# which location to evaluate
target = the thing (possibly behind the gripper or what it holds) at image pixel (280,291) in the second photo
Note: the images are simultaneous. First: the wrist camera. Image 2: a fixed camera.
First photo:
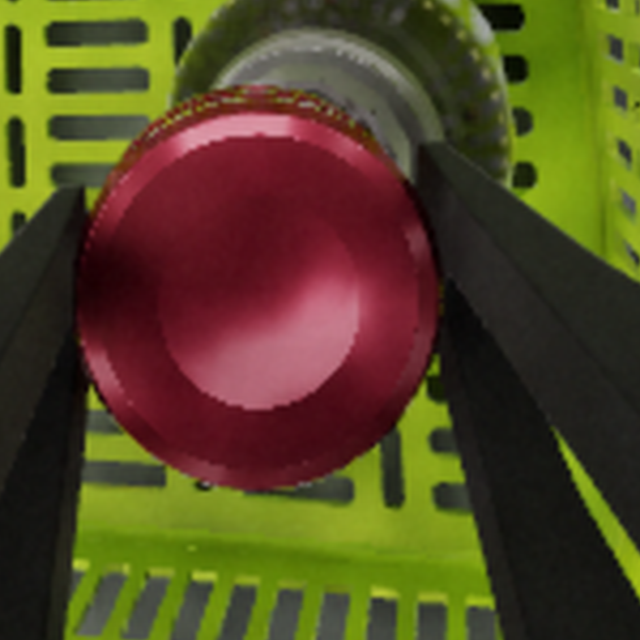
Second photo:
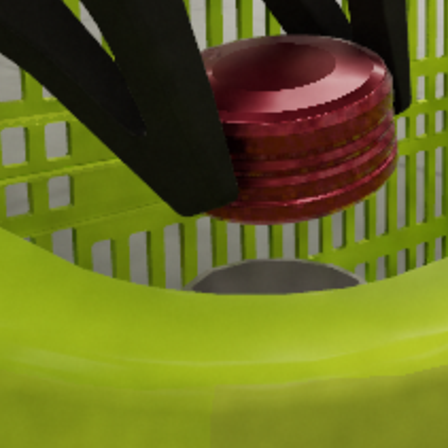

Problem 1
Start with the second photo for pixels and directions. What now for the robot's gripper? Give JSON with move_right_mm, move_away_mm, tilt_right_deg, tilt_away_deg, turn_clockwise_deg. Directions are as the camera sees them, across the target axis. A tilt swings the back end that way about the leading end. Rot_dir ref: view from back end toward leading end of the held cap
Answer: {"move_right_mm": 0.2, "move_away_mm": -0.4, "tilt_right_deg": 10, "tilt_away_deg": 12, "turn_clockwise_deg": 0}
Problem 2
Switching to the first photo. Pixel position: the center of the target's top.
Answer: x=290, y=194
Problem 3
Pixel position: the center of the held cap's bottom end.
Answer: x=253, y=247
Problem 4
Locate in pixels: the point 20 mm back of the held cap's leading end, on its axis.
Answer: x=260, y=301
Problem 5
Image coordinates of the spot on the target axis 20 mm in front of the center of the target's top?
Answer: x=260, y=235
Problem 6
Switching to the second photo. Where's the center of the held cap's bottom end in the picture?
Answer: x=288, y=169
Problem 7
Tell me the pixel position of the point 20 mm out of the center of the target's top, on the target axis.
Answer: x=288, y=188
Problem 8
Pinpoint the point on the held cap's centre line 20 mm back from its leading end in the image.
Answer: x=274, y=66
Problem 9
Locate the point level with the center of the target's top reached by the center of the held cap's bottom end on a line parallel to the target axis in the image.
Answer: x=279, y=290
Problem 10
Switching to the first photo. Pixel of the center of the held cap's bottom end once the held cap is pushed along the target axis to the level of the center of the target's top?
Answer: x=289, y=197
